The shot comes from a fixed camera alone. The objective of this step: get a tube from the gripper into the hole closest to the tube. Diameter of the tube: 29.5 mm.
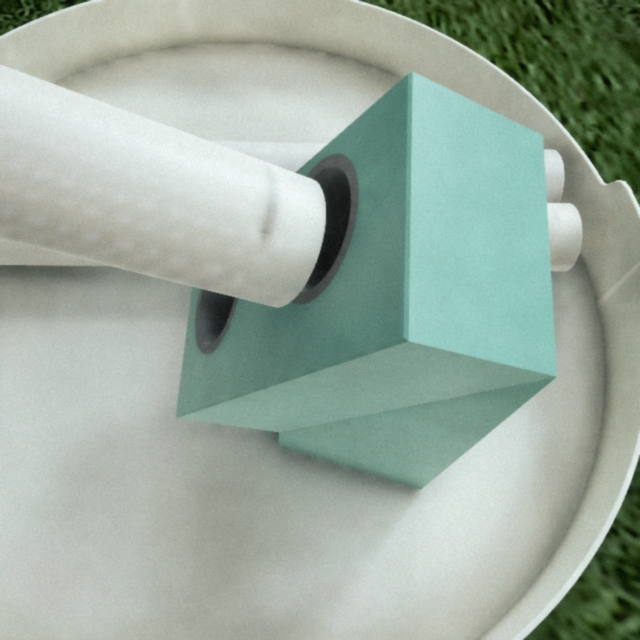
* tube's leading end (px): (292, 243)
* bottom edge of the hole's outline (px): (296, 290)
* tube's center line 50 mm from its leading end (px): (58, 171)
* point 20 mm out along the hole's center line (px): (237, 204)
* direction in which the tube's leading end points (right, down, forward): [0.86, 0.21, 0.47]
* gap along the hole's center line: 7.0 mm
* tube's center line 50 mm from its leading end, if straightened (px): (58, 173)
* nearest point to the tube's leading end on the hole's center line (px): (289, 220)
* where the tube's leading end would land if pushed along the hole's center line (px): (319, 251)
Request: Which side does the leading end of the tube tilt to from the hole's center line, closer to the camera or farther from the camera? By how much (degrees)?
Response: closer, 0.4°
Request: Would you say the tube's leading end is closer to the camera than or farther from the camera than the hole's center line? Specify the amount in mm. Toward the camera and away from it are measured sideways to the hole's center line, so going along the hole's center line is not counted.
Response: closer, 5.4 mm
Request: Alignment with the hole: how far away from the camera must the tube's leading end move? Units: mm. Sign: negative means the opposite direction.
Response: 5.4
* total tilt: 0.6°
